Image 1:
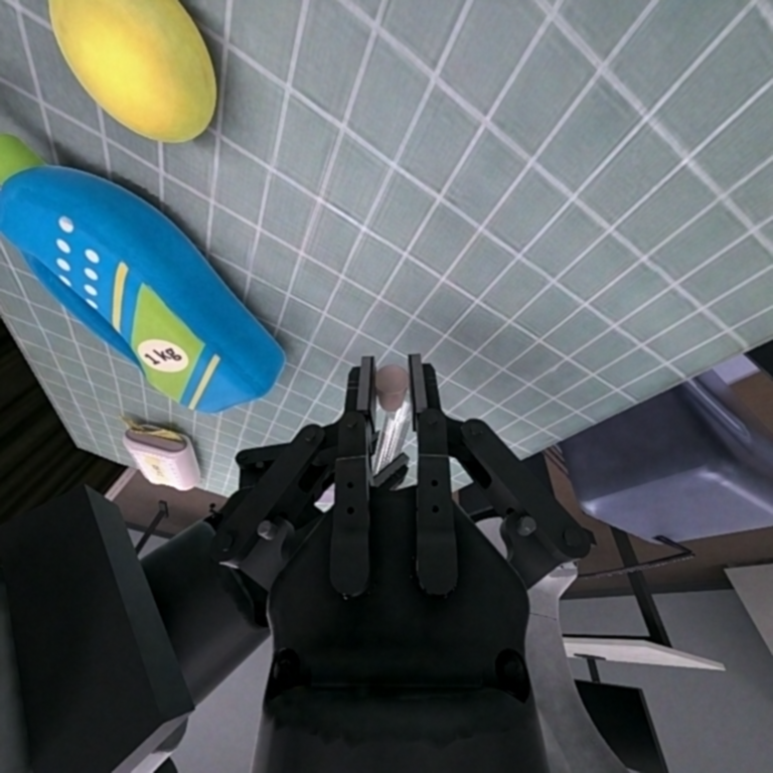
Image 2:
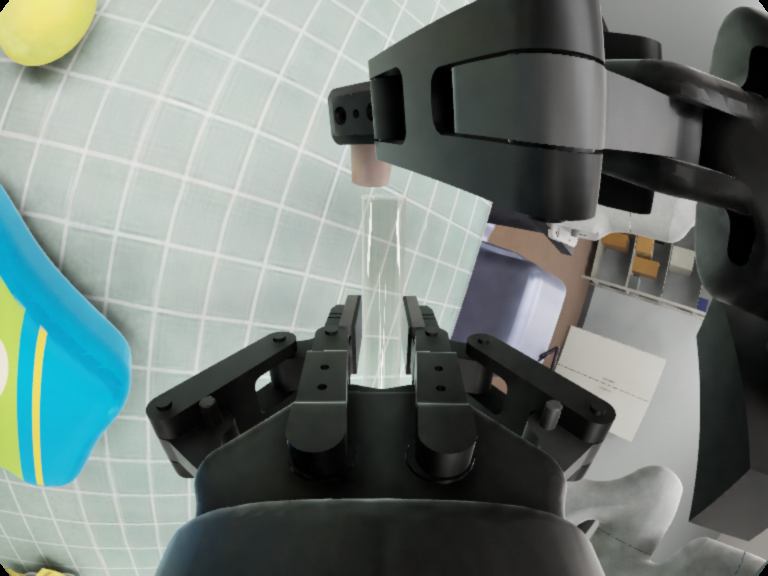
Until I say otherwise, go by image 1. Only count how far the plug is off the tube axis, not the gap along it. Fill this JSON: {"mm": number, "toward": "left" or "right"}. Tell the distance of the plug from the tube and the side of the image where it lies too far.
{"mm": 7, "toward": "left"}
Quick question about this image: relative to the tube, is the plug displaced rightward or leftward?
It's displaced leftward.
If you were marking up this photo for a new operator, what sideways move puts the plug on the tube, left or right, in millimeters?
Right, 7 mm
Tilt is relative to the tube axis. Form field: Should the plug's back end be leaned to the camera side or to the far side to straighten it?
The back end should be leaned 12.9° to the far side.
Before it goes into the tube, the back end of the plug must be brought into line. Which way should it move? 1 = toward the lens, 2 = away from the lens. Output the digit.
2
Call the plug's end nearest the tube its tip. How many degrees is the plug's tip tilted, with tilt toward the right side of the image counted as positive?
4.7°
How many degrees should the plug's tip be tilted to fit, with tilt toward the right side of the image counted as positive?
-4.7°
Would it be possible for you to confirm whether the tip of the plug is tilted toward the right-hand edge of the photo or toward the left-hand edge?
It is tilted toward the right-hand edge.
